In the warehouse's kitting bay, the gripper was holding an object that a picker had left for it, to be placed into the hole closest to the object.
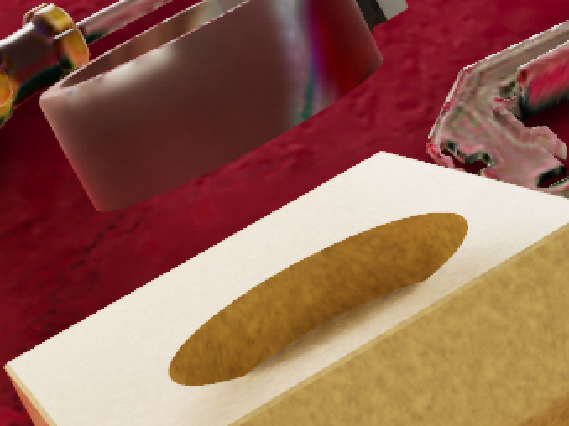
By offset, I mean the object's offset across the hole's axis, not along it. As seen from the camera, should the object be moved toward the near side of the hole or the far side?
near

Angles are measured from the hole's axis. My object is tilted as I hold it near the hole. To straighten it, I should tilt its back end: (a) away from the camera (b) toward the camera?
b

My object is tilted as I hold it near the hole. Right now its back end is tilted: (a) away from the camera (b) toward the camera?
a

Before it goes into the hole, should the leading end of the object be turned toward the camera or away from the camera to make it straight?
away
